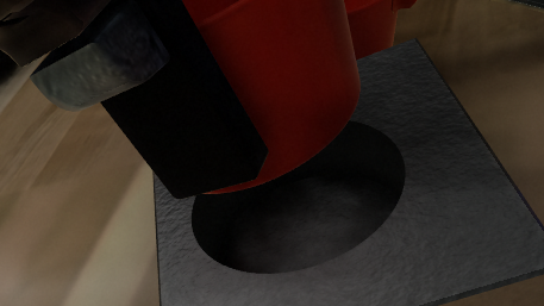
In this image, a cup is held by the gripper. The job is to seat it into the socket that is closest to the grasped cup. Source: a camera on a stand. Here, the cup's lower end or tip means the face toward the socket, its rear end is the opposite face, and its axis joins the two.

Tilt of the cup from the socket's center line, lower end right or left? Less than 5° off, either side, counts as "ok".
ok
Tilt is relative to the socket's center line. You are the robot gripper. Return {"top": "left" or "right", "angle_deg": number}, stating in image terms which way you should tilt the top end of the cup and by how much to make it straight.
{"top": "right", "angle_deg": 3}
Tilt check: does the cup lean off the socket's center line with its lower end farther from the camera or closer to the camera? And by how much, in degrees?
closer, 5°
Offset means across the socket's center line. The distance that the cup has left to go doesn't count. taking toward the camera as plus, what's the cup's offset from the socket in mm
-11 mm
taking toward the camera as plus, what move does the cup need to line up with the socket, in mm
+11 mm
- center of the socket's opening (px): (292, 189)
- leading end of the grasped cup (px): (257, 128)
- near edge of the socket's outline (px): (318, 264)
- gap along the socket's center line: 12 mm
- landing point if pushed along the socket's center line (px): (271, 169)
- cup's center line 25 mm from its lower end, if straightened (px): (222, 26)
